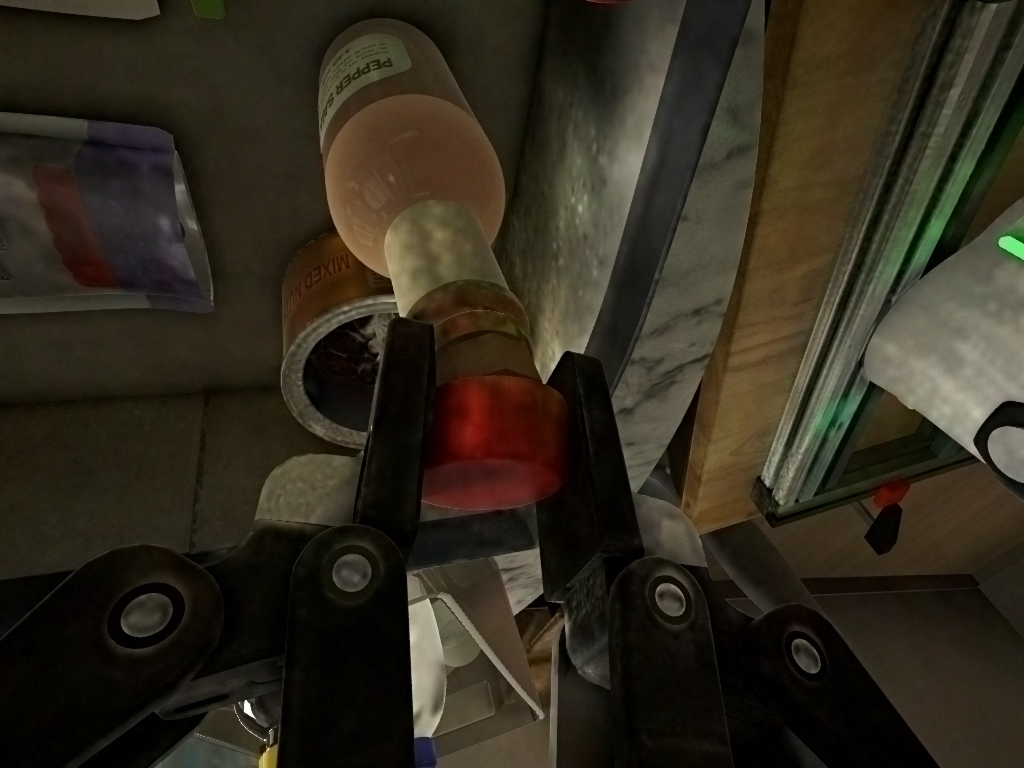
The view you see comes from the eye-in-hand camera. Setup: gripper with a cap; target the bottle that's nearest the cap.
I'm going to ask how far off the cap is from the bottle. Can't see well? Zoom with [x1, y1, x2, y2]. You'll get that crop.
[330, 240, 580, 490]
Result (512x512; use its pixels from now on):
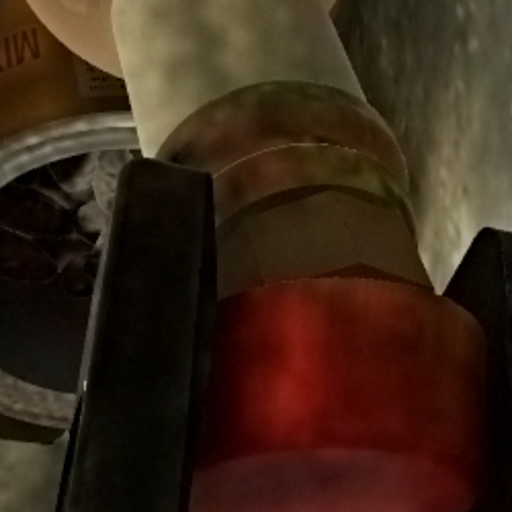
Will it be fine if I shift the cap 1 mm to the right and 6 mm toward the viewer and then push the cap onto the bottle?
Not yet. That move goes the wrong way. Swing the cap's rear end 16° to the right and 11° toward the viewer, pivoting on its leading end. Move the cap 1 mm to the right and 6 mm away from the viewer. Then push it straight on.
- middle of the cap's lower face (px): (326, 353)
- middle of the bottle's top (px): (335, 351)
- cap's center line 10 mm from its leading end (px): (328, 466)
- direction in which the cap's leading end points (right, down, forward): [-0.03, -0.85, 0.52]
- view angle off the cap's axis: 61°
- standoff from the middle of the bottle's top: 5 mm
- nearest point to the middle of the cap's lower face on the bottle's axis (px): (350, 394)
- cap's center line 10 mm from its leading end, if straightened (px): (358, 446)
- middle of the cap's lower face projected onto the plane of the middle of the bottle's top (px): (312, 310)
